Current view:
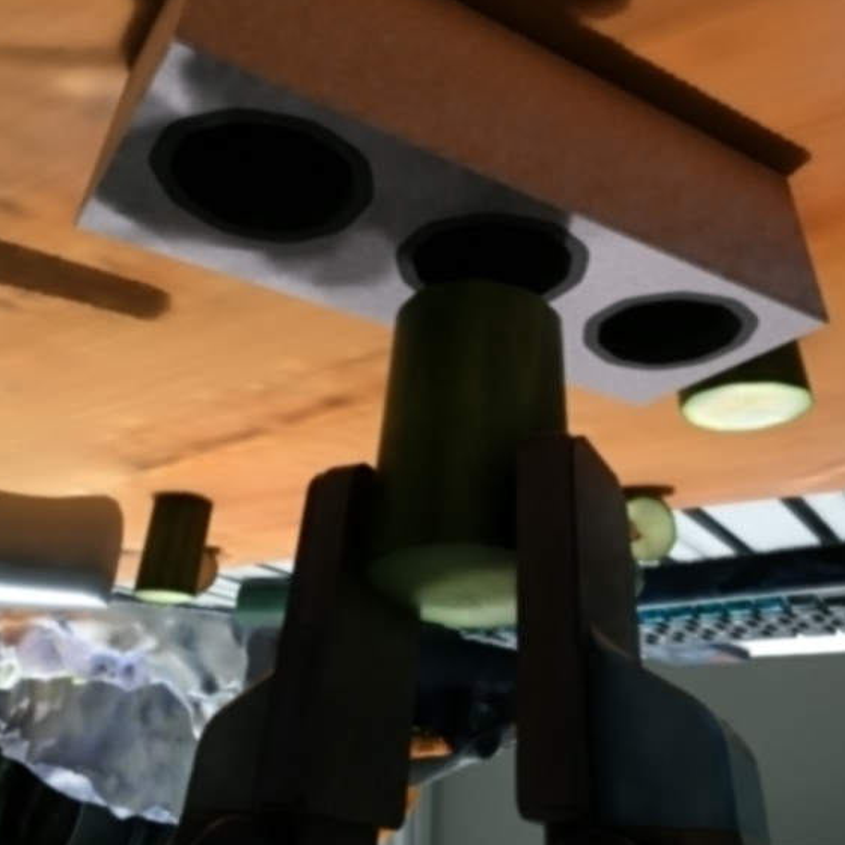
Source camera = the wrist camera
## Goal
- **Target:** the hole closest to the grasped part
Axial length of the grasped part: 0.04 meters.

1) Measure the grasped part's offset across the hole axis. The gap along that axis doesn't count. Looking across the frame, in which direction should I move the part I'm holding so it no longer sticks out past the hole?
To the right.
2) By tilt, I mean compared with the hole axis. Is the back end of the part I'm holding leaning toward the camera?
Yes.
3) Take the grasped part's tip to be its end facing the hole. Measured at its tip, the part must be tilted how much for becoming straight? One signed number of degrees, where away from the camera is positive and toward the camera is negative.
-10°
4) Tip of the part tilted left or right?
Right
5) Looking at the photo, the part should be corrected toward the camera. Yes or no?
No
